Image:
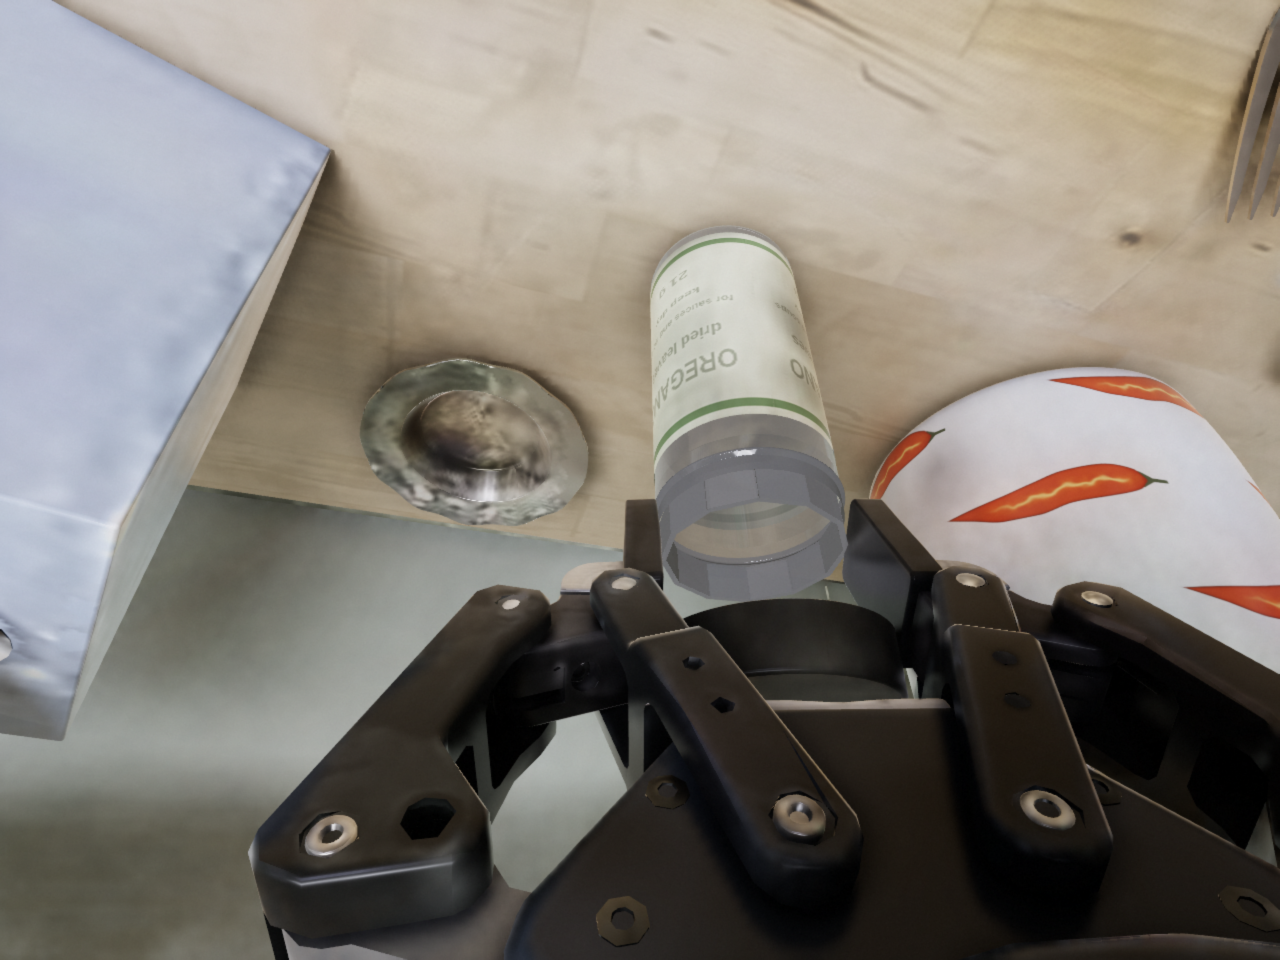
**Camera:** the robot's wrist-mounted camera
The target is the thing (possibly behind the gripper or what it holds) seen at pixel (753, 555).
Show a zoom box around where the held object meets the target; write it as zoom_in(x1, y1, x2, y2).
zoom_in(640, 360, 1060, 780)
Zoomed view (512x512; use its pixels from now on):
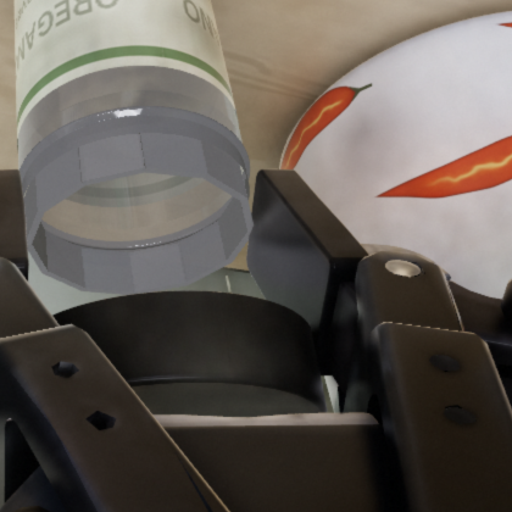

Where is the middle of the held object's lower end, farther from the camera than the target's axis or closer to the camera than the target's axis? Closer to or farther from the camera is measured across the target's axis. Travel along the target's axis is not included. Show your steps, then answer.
Leading end at (159, 350), target at (138, 238)
Gap along the axis ≈ 26.7 mm
Pushed straight on, it lands at (140, 221)
Its miss has a component of 16.8 px closer to the camera
Scale that way ≈ 2.87 px/mm
Offset = 16.8 / 2.87 = 5.9 mm
Answer: closer

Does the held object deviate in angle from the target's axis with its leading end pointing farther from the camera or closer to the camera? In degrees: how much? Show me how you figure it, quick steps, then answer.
If it were straight, the held object would be seen about 64° from end-on
It's seen about 70° from end-on
Its rear end leans 70 - 64 = 6° farther from the camera, so its leading end points closer to the camera
Answer: 6 deg closer

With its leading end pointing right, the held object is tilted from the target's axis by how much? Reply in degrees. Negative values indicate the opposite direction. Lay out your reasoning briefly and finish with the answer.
Leading end at (159, 350)
10 mm back along its center line: (166, 408)
If it were straight, that would be at (167, 406)
The difference has a component of 1.6 px left
At about 6.16 px/mm, that's 1.6 / 6.16 = 0.3 mm
Its rear end leans asin(0.3 / 10) = 2° that way, so its leading end points right
Answer: 2

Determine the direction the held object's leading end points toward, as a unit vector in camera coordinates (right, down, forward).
[-0.02, -0.84, 0.55]
